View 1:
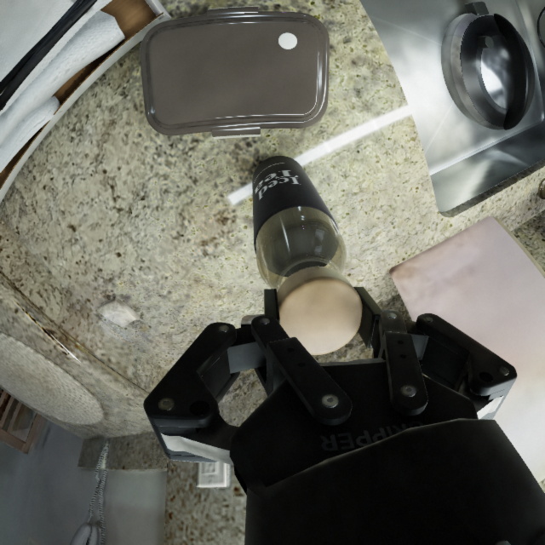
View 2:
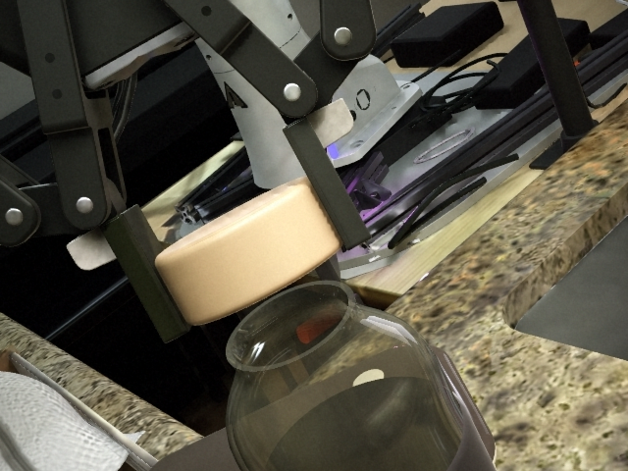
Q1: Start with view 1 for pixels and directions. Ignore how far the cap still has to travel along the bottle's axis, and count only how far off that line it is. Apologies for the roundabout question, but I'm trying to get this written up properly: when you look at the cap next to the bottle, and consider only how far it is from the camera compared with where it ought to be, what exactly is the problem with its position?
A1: It's too far from the camera
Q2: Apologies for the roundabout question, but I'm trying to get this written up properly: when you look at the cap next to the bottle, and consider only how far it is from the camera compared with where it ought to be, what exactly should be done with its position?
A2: Move it closer to the camera
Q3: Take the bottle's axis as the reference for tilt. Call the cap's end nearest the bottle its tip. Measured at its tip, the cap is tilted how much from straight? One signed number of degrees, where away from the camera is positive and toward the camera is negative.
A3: +16.7°
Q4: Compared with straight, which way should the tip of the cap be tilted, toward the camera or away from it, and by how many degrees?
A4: Toward the camera, 16.7°
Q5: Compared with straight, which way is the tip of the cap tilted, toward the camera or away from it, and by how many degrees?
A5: Away from the camera, 16.7°
